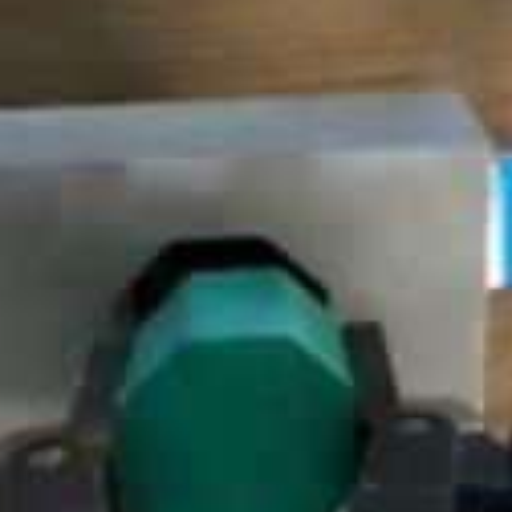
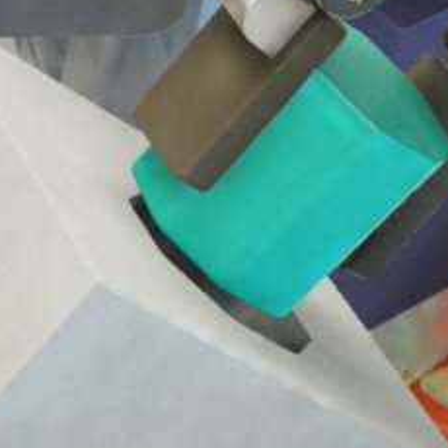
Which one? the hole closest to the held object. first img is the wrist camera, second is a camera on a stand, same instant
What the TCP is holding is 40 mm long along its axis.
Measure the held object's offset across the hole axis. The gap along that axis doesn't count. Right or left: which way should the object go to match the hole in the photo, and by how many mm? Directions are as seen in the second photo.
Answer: Right, 5 mm

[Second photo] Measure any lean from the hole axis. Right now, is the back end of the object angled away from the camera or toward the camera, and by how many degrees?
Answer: Toward the camera, 6 degrees

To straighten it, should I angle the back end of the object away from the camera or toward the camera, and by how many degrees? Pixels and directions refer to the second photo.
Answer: Away from the camera, 6 degrees

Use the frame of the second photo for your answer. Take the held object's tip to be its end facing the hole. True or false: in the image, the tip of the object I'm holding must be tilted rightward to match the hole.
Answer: True

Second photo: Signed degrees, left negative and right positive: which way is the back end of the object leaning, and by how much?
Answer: +3°
